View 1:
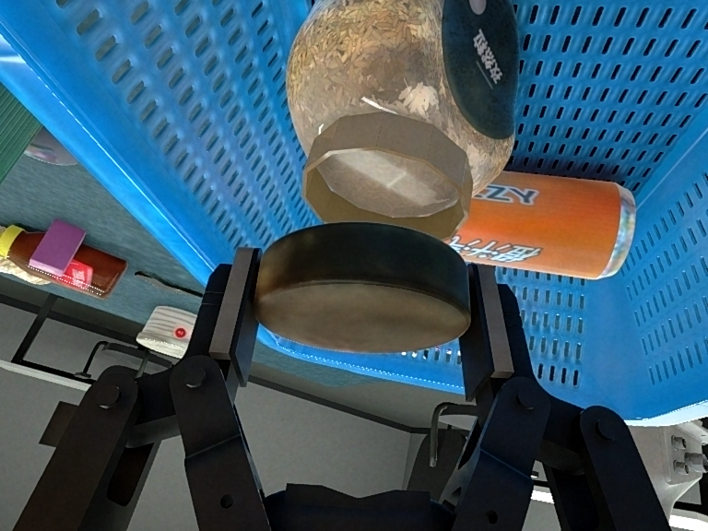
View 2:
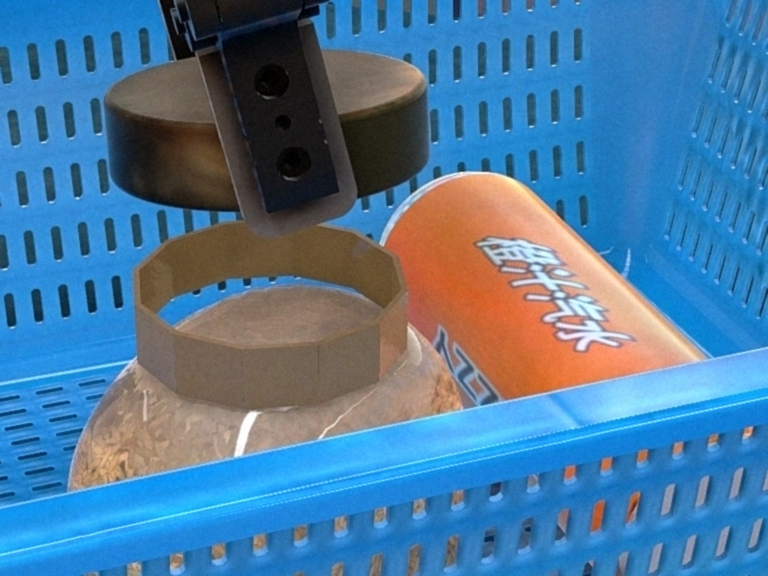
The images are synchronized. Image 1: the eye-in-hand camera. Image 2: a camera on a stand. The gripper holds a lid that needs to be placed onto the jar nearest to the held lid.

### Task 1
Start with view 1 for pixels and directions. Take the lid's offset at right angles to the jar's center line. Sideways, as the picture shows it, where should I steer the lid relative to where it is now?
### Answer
Further right
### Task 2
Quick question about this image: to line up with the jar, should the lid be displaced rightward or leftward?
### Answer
It should be displaced rightward.
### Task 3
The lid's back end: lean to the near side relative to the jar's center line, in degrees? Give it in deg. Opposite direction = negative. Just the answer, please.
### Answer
1
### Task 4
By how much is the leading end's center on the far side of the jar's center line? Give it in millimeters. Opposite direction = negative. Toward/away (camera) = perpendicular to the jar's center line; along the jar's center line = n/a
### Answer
0.7
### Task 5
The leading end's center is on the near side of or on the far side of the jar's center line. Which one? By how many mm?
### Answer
0.7 mm to the far side
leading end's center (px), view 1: (363, 274)
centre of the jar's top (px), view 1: (381, 205)
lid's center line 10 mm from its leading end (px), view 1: (361, 303)
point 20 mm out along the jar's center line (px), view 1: (369, 255)
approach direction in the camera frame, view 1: [0.22, -0.88, 0.43]
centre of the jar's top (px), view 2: (269, 280)
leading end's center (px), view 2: (270, 166)
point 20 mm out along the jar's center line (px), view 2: (267, 194)
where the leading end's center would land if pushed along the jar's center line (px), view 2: (272, 281)
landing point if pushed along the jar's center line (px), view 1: (379, 206)
